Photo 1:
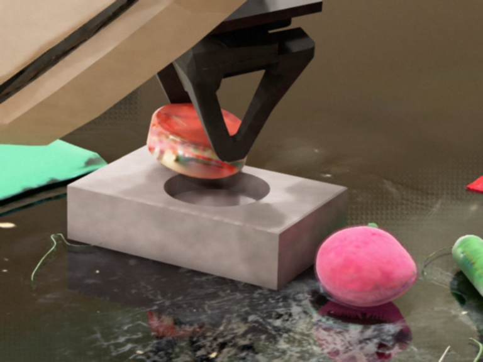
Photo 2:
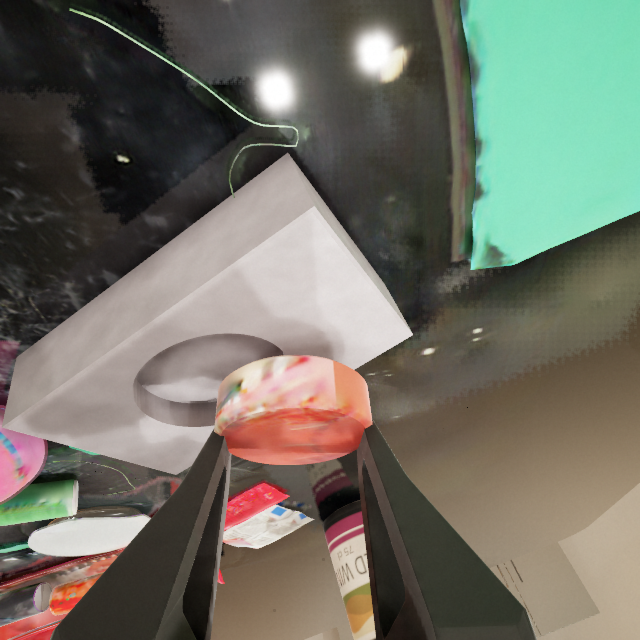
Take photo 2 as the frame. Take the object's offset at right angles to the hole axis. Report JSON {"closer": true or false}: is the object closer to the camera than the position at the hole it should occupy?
{"closer": false}
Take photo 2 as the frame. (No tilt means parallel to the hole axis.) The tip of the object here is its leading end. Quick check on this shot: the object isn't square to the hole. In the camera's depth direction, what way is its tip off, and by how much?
Toward the camera, 4.5°
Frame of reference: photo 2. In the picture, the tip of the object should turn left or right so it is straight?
left
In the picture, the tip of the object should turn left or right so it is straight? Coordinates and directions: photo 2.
left
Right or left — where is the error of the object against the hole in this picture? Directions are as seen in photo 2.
Right
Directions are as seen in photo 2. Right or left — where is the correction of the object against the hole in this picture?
Left
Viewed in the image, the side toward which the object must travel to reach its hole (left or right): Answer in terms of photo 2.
Left
